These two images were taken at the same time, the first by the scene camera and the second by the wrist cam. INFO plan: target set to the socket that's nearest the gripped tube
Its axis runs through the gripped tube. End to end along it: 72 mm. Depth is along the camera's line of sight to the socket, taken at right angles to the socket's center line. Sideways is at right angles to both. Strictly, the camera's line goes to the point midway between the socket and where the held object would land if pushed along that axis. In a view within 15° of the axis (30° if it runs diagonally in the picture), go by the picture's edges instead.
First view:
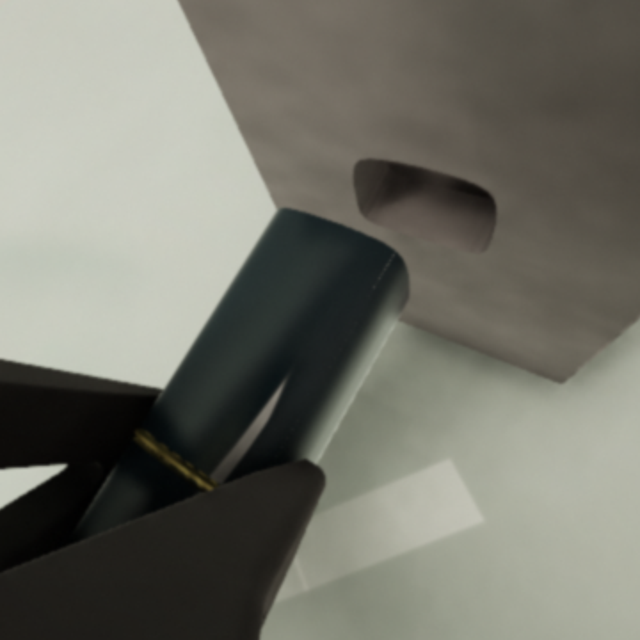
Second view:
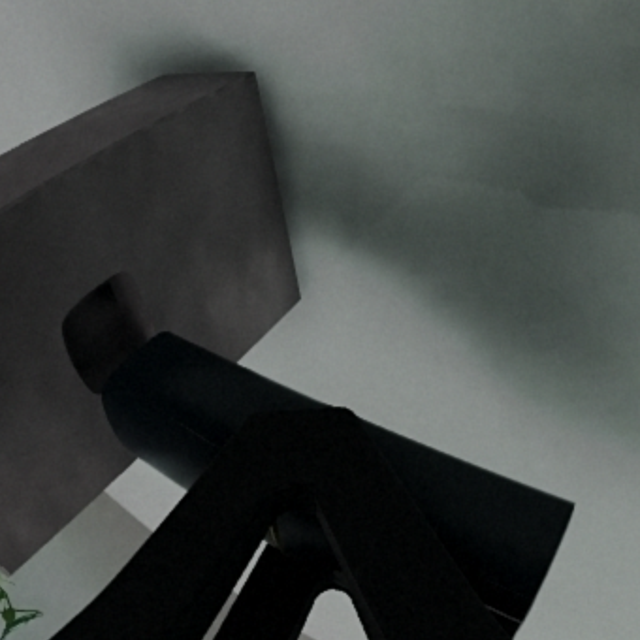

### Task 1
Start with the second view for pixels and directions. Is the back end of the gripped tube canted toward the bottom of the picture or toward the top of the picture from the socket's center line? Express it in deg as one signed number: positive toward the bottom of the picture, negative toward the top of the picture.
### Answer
2.3
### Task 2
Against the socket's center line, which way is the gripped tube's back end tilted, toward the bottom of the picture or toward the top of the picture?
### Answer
down
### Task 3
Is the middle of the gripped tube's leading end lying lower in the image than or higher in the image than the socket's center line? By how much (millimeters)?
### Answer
lower, 6.8 mm
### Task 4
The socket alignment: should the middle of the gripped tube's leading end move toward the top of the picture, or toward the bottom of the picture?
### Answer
up
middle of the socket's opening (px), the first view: (420, 207)
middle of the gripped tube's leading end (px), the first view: (342, 253)
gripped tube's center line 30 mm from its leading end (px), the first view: (236, 430)
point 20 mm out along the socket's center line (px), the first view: (362, 318)
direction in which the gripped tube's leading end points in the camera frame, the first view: [0.52, -0.84, 0.14]
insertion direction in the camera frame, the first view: [0.48, -0.87, 0.14]
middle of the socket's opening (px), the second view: (111, 336)
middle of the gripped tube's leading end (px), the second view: (148, 395)
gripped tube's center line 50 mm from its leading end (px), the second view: (391, 526)
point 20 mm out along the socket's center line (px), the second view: (181, 369)
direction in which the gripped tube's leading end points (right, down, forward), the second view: [-0.76, -0.23, 0.61]
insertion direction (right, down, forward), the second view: [-0.77, -0.18, 0.61]
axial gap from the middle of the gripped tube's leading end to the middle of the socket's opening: 13.1 mm
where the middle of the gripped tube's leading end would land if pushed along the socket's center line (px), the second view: (105, 372)
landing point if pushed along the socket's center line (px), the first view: (381, 180)
